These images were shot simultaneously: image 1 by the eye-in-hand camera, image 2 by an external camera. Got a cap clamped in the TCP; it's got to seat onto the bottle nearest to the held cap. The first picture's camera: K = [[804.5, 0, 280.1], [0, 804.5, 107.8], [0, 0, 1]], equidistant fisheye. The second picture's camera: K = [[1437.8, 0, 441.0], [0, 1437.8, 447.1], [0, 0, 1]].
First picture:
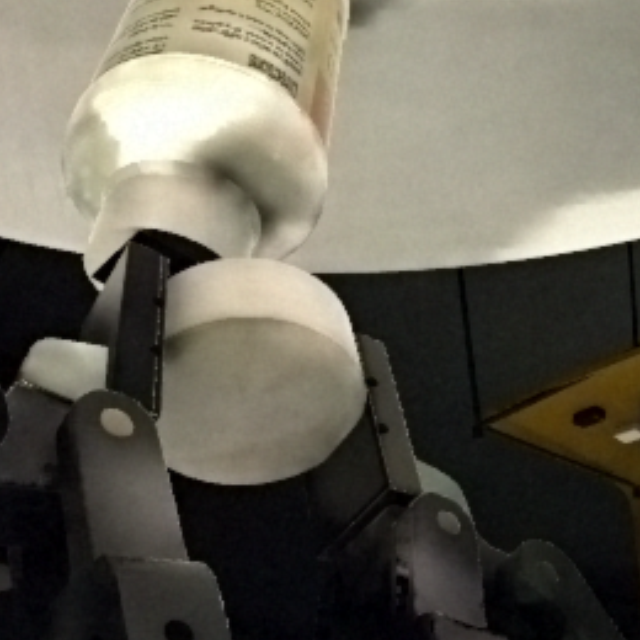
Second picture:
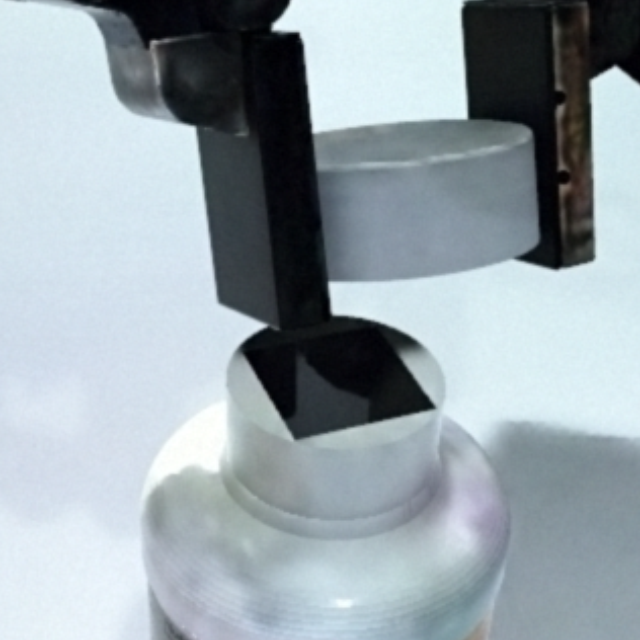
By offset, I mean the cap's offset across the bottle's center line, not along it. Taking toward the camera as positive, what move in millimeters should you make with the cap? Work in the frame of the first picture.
-3.7 mm
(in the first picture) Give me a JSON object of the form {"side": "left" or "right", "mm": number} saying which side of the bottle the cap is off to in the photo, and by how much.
{"side": "right", "mm": 16.8}
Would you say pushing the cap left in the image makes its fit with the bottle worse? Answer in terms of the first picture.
No
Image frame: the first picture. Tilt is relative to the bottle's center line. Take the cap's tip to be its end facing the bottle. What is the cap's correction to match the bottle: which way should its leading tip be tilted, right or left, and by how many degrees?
Right, 8 degrees
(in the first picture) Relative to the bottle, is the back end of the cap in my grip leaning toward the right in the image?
Yes
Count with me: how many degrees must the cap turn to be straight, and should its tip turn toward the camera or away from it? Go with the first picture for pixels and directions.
21 degrees, toward the camera.
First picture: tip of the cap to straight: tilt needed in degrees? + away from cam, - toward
-21°
